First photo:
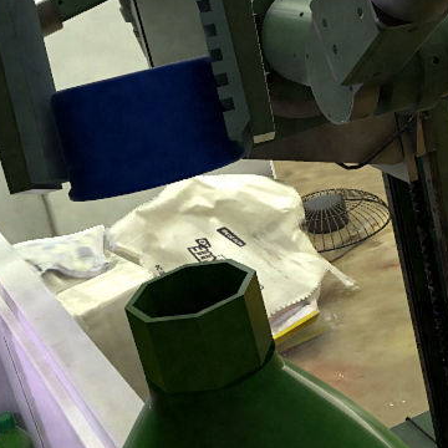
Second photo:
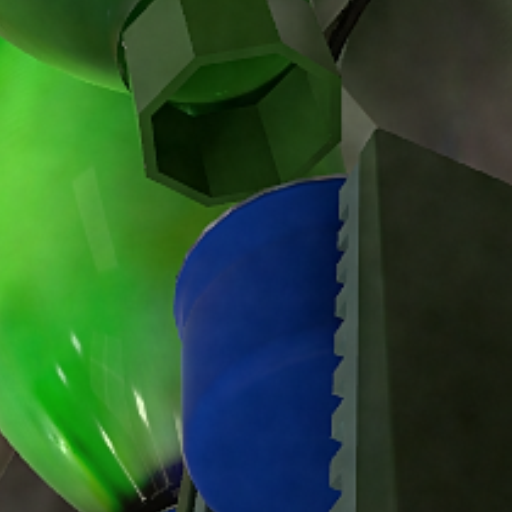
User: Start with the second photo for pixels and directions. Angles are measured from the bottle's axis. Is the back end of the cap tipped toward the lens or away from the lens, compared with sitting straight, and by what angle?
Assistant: Toward the lens, 6°
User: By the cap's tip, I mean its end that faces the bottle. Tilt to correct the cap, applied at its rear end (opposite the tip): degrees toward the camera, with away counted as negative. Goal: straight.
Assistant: -6°
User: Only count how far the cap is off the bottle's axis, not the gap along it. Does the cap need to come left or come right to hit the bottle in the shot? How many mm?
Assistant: Left, 4 mm
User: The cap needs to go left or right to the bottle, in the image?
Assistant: Left
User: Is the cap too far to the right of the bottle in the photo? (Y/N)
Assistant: Y
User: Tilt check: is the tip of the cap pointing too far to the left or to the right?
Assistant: right
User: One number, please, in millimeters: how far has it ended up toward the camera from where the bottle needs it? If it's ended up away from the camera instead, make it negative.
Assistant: -2 mm
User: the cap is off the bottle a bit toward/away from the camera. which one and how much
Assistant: away, 2 mm
